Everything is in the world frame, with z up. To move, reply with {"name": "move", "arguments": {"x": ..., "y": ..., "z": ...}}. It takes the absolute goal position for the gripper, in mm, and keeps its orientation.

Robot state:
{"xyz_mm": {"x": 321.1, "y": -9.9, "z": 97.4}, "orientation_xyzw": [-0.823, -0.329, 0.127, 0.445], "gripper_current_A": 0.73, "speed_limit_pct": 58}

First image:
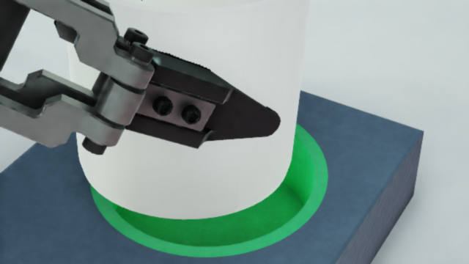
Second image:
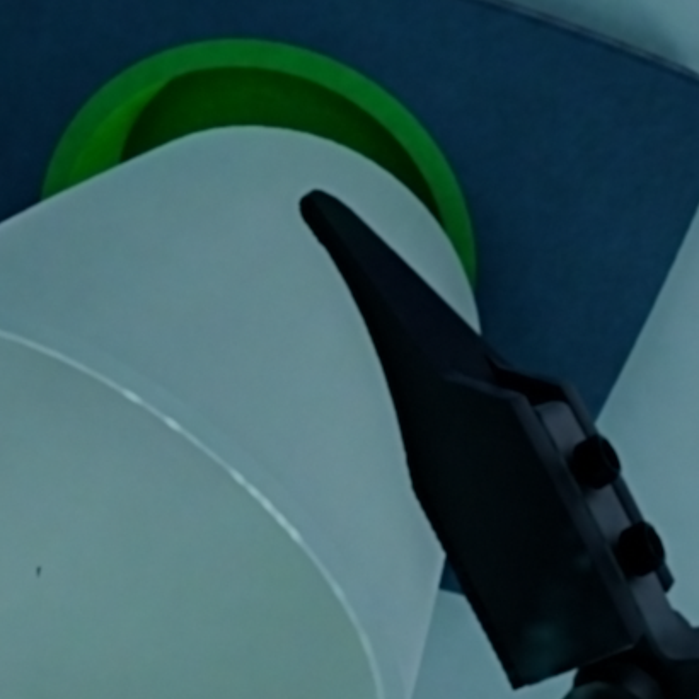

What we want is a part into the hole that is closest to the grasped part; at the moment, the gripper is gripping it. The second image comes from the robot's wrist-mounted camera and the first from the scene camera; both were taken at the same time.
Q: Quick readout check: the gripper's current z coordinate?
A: 97.4
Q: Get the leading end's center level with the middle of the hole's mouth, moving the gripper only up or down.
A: {"name": "move", "arguments": {"x": 321.1, "y": -9.9, "z": 85.9}}
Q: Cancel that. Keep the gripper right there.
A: {"name": "move", "arguments": {"x": 321.1, "y": -9.9, "z": 97.4}}
